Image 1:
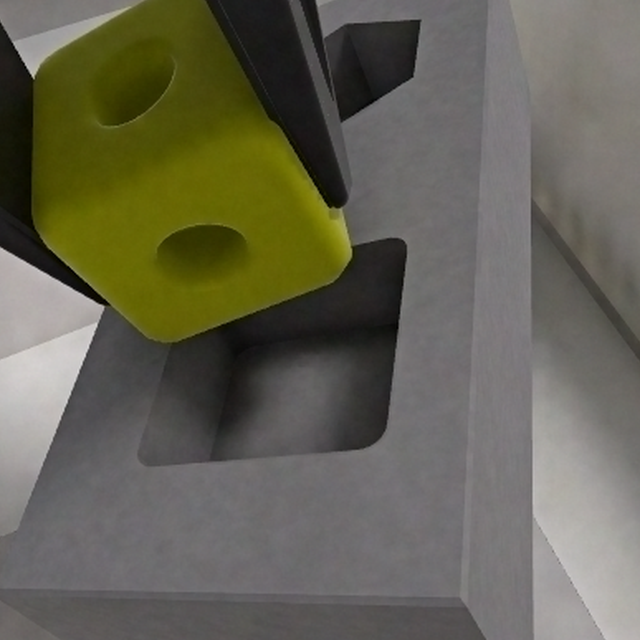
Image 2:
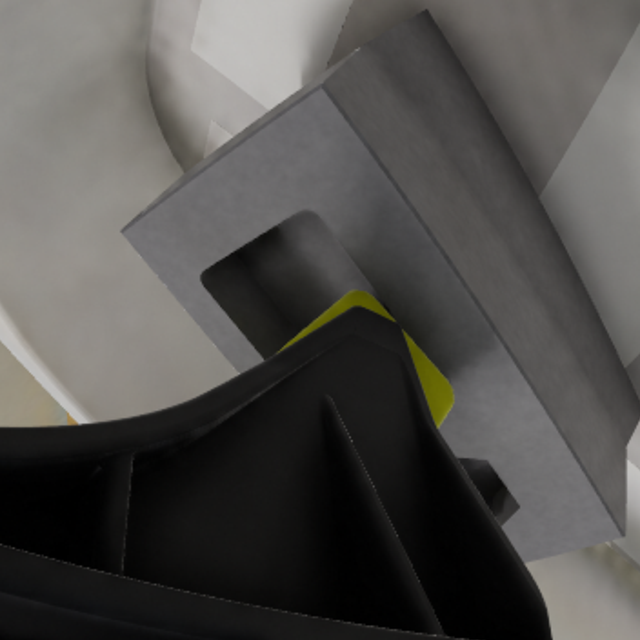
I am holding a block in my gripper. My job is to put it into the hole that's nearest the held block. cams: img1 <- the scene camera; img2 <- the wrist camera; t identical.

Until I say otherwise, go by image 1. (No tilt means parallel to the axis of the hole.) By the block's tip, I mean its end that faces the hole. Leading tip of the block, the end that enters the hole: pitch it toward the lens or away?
Toward the lens

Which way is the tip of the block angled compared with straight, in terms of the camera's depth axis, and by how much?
Away from the camera, 12.2°

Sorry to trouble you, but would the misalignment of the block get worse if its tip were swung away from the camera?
Yes

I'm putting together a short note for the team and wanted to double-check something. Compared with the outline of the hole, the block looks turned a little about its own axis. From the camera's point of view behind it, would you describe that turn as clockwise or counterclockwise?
Counterclockwise

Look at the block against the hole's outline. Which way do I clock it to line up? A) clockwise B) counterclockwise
A

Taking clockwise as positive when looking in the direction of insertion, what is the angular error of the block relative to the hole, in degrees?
-13.8°

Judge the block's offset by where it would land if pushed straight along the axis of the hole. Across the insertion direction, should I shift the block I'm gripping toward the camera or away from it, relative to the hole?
I should shift it toward the camera.

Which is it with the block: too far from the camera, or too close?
Too far from the camera, 21 mm.

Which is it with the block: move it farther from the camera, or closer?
Move it closer to the camera, 21 mm.
